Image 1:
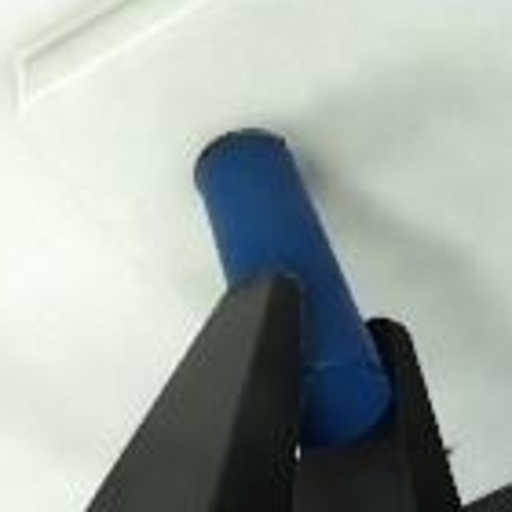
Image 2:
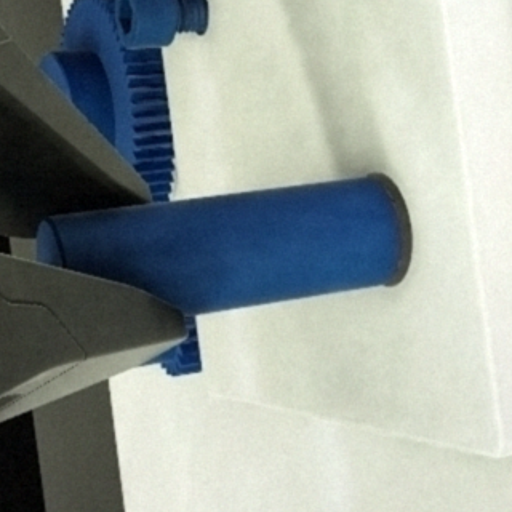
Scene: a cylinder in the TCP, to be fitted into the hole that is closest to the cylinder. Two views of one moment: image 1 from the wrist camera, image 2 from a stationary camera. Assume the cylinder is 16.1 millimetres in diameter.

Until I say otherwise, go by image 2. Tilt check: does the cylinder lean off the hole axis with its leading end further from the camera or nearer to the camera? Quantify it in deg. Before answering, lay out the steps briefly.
If it were straight, the cylinder would be seen about 61° from end-on
It's seen about 63° from end-on
Its rear end leans 63 - 61 = 2° further from the camera, so its leading end points nearer to the camera
So: nearer, 2°
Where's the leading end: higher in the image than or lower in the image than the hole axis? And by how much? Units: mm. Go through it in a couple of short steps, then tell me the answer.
Leading end at (376, 230), hole at (381, 229)
Gap along the axis ≈ 0.7 mm
Pushed straight in, it lands at (380, 229)
Its miss has a component of 0.5 px toward the bottom of the picture
Scale that way ≈ 6.81 px/mm
Offset = 0.5 / 6.81 = 0.1 mm
So: lower, 0.1 mm
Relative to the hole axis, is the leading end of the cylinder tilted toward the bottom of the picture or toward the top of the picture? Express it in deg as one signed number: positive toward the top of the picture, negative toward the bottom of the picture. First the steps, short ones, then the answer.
Leading end at (376, 230)
30 mm back along its center line: (185, 257)
If it were straight, that would be at (187, 257)
The difference has a component of 0.1 px toward the bottom of the picture
At about 7.25 px/mm, that's 0.1 / 7.25 = 0.0 mm
Its rear end leans asin(0.0 / 30) = 0° that way
So: 0
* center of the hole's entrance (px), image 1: (245, 171)
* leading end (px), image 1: (246, 172)
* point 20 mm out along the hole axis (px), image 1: (269, 252)
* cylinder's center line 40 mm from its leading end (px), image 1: (309, 353)
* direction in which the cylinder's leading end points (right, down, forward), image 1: [-0.20, -0.55, 0.81]
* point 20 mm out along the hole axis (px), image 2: (258, 246)
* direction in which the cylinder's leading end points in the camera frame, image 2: [0.93, -0.11, 0.36]
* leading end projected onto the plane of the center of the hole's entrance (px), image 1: (245, 170)
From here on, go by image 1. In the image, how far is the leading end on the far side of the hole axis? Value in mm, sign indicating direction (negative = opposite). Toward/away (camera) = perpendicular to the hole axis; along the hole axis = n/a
-0.1
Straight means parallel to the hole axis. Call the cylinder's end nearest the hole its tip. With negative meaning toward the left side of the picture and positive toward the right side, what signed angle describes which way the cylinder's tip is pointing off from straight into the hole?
-2°
